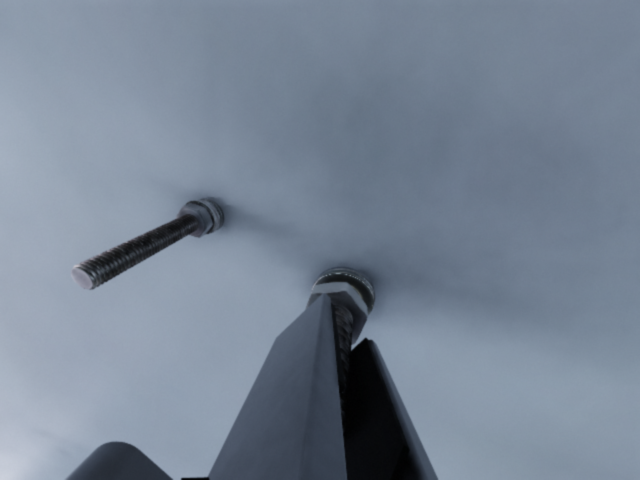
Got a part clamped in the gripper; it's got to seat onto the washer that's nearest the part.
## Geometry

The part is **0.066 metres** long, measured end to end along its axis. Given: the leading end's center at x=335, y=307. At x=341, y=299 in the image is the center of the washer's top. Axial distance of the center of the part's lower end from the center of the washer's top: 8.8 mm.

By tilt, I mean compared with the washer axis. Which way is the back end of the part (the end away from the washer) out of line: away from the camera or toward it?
Toward it
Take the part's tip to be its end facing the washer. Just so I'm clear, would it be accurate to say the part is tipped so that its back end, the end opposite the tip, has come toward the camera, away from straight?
Yes
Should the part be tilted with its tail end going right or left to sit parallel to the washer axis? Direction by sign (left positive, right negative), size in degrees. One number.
1
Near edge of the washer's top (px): x=347, y=273
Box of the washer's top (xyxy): [310, 272, 374, 324]
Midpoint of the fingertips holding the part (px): x=326, y=342
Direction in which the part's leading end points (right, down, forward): [0.16, -0.24, 0.96]
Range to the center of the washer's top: 14.5 cm
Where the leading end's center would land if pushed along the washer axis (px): x=337, y=297
